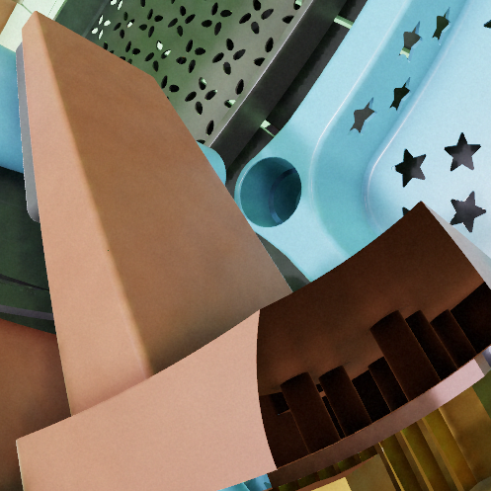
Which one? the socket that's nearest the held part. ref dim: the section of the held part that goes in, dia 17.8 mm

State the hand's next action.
Swing the held part's tail end 3° down in the image and 4° toward the camera, pivoting on its leading end. Shift the held part 2 mm up in the image and 6 mm toward the camera. Then push it straight in.
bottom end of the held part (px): (198, 183)
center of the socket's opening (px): (269, 191)
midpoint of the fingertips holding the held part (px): (47, 116)
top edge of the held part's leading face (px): (209, 148)
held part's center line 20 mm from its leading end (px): (138, 161)
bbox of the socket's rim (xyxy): [239, 157, 300, 226]
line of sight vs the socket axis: 30°
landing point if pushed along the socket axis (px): (250, 195)
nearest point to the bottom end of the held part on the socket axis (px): (219, 178)
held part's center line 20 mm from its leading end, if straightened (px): (140, 168)
